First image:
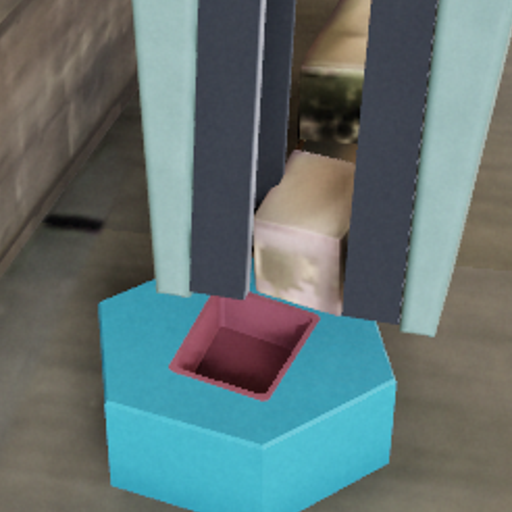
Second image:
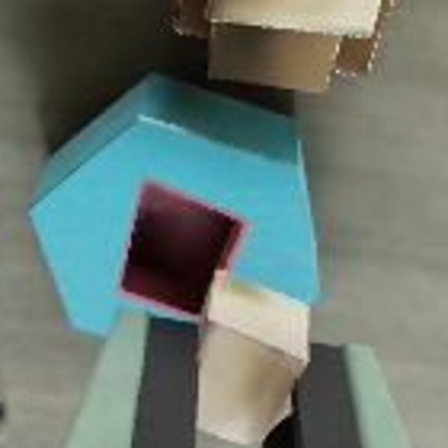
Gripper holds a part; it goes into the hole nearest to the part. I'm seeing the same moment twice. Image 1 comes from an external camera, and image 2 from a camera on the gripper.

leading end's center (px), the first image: [316, 264]
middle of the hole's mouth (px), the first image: [241, 338]
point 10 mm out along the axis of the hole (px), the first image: [241, 285]
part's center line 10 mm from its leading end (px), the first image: [319, 206]
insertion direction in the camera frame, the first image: [0.01, 0.78, 0.62]
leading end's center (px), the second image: [240, 332]
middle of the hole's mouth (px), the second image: [175, 253]
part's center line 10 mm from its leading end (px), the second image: [238, 379]
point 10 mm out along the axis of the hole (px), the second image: [169, 290]
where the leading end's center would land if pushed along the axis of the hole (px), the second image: [243, 268]
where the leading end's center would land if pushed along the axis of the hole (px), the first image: [312, 353]
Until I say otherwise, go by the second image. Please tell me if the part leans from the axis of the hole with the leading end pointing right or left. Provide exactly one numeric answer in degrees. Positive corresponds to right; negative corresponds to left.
0
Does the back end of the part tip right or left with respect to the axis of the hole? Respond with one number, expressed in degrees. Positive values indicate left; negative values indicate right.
0
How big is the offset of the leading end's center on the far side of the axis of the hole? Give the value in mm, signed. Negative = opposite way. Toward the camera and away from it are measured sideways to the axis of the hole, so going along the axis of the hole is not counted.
+1.8
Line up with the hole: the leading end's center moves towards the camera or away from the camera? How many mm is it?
towards, 1.8 mm
